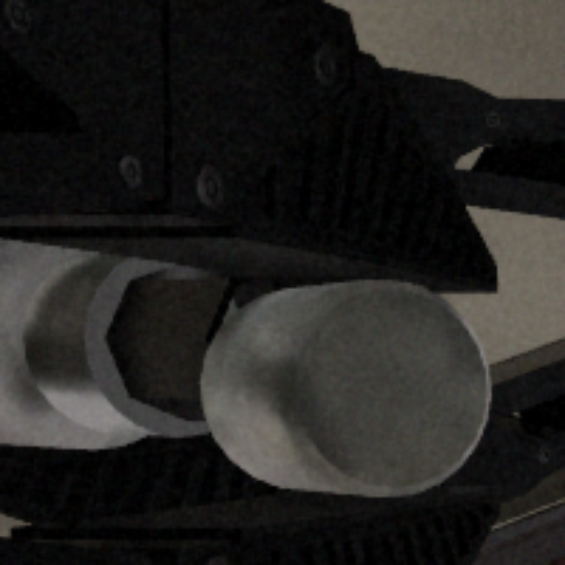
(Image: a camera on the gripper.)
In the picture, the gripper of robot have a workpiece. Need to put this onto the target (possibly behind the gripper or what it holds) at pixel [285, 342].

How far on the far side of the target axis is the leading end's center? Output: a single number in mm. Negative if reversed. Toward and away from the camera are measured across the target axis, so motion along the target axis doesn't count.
+0.1
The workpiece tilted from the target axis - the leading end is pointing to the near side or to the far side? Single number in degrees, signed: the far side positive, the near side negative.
+13
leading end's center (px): [309, 389]
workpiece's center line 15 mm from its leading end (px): [358, 389]
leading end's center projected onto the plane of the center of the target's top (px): [286, 388]
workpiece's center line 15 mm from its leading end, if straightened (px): [381, 391]
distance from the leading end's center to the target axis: 7.1 mm
